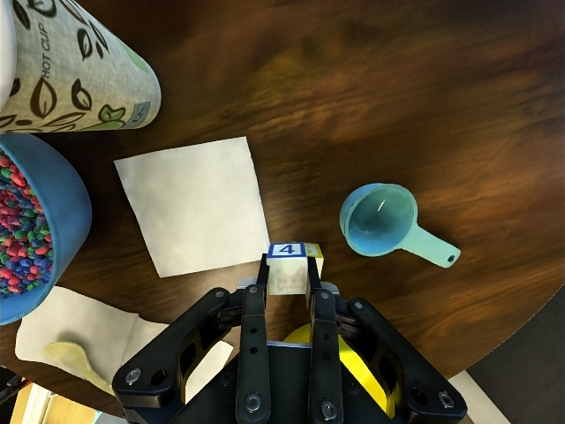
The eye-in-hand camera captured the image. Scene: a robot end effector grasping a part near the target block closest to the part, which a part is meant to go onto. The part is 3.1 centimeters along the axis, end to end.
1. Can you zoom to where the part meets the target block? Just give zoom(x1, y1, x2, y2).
zoom(230, 180, 360, 310)
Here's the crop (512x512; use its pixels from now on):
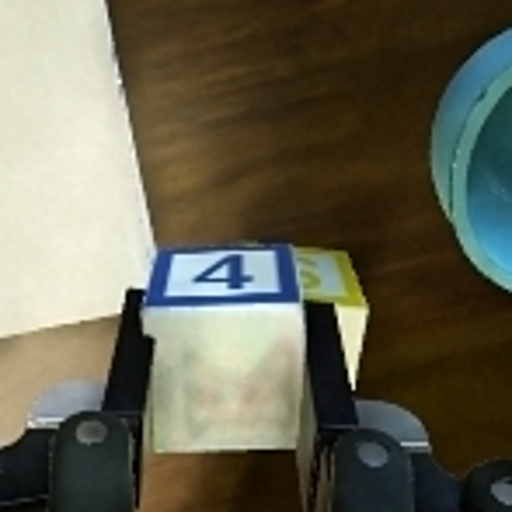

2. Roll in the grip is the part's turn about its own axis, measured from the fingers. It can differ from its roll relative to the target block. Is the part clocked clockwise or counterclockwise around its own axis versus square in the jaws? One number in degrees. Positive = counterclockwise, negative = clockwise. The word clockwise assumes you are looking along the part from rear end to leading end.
+8

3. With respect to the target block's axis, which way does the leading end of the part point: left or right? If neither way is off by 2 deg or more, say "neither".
neither

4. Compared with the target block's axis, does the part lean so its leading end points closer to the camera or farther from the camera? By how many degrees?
farther, 5 deg

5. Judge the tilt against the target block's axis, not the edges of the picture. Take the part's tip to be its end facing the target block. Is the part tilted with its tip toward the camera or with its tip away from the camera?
It's tilted 5° with its tip away from the camera.

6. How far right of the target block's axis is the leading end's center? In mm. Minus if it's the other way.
-13.5

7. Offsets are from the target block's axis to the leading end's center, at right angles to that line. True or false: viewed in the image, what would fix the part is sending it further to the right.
True

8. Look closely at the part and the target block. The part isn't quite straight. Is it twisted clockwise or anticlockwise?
anticlockwise

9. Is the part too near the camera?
Yes

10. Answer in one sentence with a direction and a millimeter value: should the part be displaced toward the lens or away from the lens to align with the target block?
It should be displaced 16.2 mm away from the lens.

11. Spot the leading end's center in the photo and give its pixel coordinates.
(228, 308)

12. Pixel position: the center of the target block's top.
(295, 360)

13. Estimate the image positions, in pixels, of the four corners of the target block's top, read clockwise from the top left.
(238, 295), (370, 308), (350, 421), (223, 409)

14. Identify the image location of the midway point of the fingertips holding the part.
(228, 333)

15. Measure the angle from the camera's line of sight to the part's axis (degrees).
25 deg

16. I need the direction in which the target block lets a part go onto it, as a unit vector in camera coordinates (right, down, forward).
[0.00, -0.29, 0.96]

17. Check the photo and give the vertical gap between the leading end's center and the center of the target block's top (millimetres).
2.3 mm

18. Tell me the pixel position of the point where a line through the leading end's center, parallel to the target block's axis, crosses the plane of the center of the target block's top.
(228, 303)

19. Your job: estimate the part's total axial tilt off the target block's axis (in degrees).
5 deg
